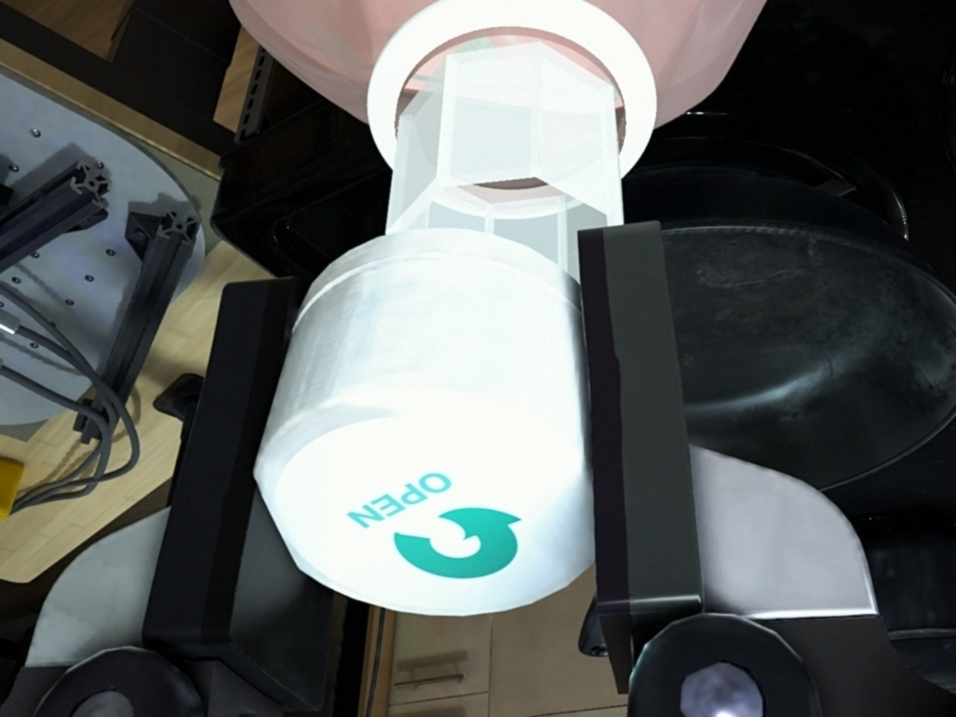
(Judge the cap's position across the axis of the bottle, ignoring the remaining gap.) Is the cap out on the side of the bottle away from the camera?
Yes

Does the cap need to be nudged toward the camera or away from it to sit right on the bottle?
Toward it

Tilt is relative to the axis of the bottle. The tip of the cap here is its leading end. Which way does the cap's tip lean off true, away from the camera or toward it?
Away

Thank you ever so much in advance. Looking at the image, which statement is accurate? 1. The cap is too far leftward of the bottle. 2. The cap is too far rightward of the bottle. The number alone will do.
1

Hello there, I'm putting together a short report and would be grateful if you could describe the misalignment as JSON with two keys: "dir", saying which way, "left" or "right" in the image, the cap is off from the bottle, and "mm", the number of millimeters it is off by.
{"dir": "left", "mm": 5.2}

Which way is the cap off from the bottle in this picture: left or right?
left
